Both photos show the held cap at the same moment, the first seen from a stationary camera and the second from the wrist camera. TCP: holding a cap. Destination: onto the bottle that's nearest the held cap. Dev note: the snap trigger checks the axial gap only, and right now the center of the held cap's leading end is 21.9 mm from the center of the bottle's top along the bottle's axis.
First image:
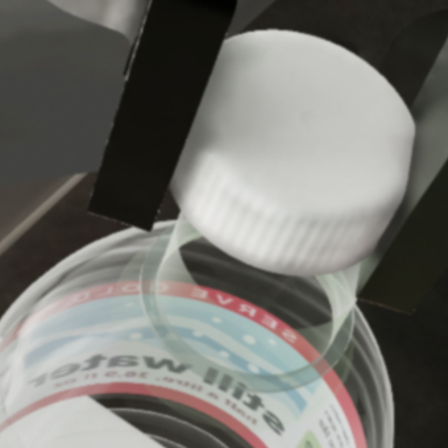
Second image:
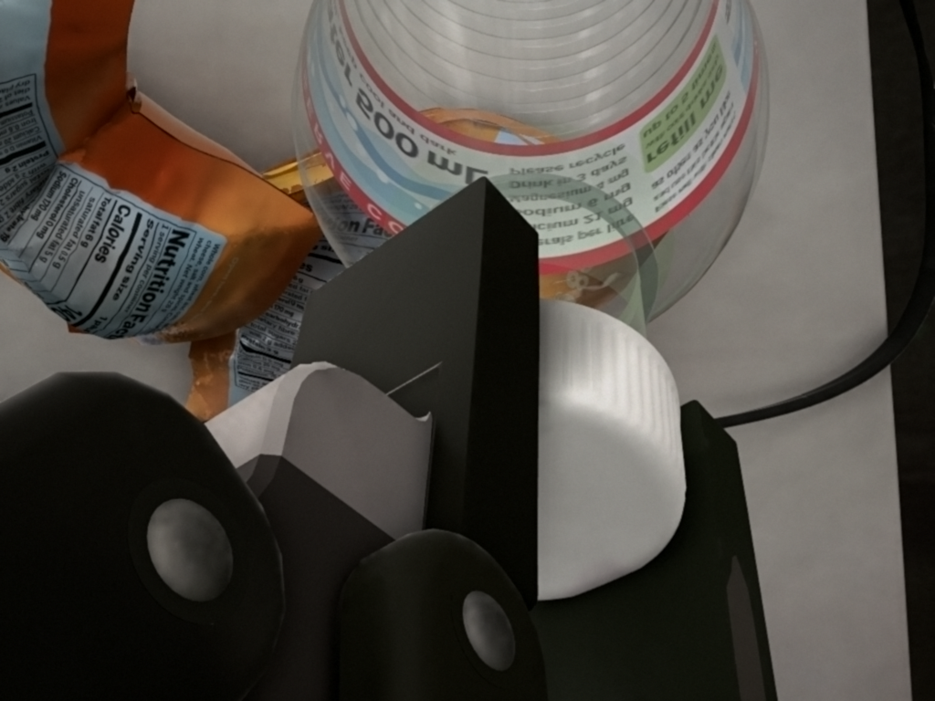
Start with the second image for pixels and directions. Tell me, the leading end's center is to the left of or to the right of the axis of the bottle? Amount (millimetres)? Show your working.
Leading end at (526, 414), bottle at (527, 292)
Gap along the axis ≈ 21.9 mm
Pushed straight on, it lands at (525, 271)
Its miss has a component of 1.8 px to the left
Scale that way ≈ 9.42 px/mm
Offset = 1.8 / 9.42 = 0.2 mm
So: Left, 0.2 mm

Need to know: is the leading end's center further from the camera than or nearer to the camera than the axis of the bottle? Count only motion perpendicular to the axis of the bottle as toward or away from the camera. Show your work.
The second image: leading end at (526, 414), bottle at (527, 292)
The first image: leading end at (282, 177), bottle at (252, 294)
Let g be the gap along the axis, d the offset away from the second image's camera, and s the offset to the right in the second image
s ≈ -0.2 mm
In the second image it looks 11.1 mm out along the axis: 0.6 g + 0.8 d = 11.1
In the first image it looks 14.0 mm out along the axis: 0.6 g - 0.36 d + 0.72 s = 14.0
Solving: g = 22.0 mm, d = -2.6 mm
So: Nearer

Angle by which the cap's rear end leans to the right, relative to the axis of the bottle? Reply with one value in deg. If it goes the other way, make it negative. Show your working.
Leading end at (526, 414)
10 mm back along its center line: (524, 499)
If it were straight, that would be at (527, 497)
The difference has a component of 2.3 px to the left
At about 12.0 px/mm, that's 2.3 / 12.0 = 0.2 mm
Its rear end leans asin(0.2 / 10) = 1° that way, so its leading end points to the right
So: -1
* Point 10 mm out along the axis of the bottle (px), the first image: (272, 251)
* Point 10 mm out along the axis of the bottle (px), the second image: (528, 352)
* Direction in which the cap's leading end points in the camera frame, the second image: [0.05, -0.66, 0.75]
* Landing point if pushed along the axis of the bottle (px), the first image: (236, 280)
